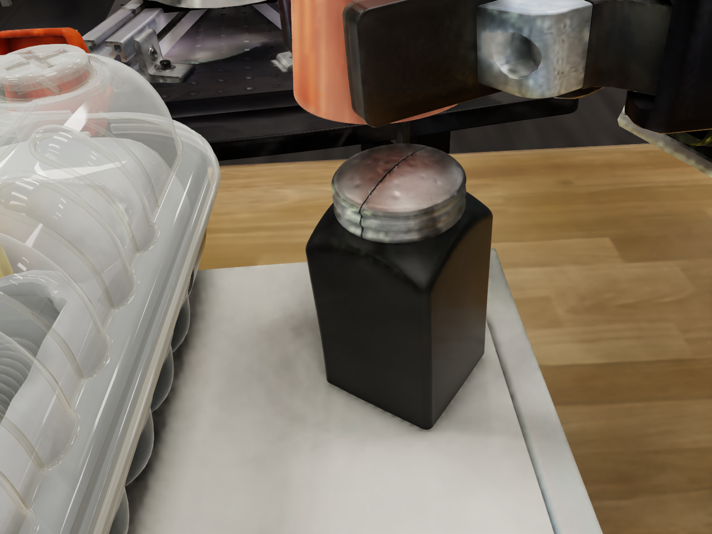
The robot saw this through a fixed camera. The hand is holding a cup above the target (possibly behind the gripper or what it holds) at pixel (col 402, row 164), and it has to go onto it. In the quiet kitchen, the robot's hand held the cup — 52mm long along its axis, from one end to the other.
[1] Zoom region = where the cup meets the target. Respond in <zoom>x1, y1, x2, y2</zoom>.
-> <zoom>240, 0, 530, 290</zoom>
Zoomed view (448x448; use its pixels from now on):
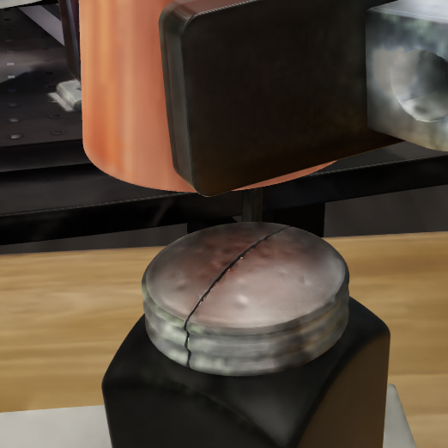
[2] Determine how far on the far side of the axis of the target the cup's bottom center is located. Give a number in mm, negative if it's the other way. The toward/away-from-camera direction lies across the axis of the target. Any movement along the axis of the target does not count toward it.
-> 7.6
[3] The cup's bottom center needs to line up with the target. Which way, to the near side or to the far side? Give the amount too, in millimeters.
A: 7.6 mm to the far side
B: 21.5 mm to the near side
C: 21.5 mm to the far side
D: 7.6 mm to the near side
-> D
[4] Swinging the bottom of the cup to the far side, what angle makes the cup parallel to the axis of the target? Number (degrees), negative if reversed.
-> 0
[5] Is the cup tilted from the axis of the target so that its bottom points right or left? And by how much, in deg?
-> right, 1°
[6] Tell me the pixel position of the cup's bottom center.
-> (223, 131)
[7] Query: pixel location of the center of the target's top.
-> (251, 254)
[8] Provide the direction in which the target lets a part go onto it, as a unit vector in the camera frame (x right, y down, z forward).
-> [0.05, 0.78, 0.63]
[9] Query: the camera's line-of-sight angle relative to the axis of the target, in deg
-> 60°
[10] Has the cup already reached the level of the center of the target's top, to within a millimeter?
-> no
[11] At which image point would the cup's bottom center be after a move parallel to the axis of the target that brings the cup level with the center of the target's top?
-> (225, 230)
